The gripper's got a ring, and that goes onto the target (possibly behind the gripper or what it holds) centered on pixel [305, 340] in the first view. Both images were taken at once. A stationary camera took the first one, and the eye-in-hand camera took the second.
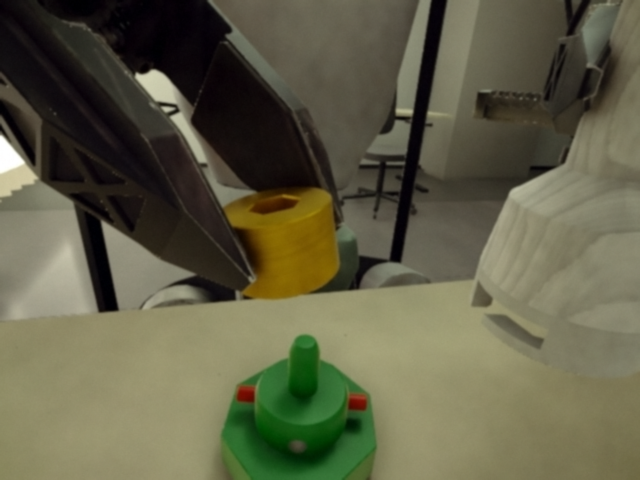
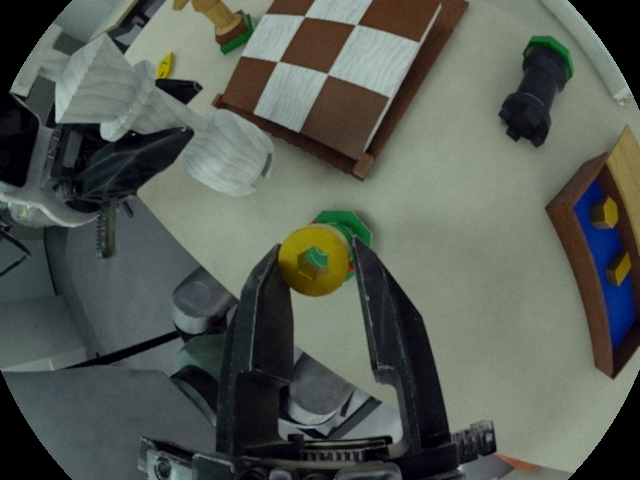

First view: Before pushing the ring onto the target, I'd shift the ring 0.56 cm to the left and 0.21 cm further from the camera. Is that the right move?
Not yet. That move goes the wrong way. Tilt the ring's back end 11.3° to the right, pivoting on its leading end. Shift the ring 0.56 cm to the right and 0.21 cm further from the camera. Then push it straight on.
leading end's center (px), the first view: [286, 269]
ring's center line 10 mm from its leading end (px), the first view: [279, 232]
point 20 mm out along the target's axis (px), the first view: [308, 278]
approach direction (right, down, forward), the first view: [-0.06, 0.91, 0.40]
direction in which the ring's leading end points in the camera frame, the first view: [0.13, 0.90, 0.41]
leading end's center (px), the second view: [319, 254]
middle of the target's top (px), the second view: [322, 247]
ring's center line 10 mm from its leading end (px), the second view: [315, 259]
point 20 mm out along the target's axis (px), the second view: [310, 248]
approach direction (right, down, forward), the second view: [0.29, 0.00, 0.96]
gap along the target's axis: 2.34 cm
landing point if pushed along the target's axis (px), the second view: [332, 251]
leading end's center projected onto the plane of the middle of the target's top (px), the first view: [284, 345]

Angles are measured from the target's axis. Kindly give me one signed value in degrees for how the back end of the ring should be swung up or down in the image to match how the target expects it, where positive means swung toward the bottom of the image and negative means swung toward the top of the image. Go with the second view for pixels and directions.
-8.6°

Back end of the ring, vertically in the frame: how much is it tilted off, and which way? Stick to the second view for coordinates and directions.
8.6°, down
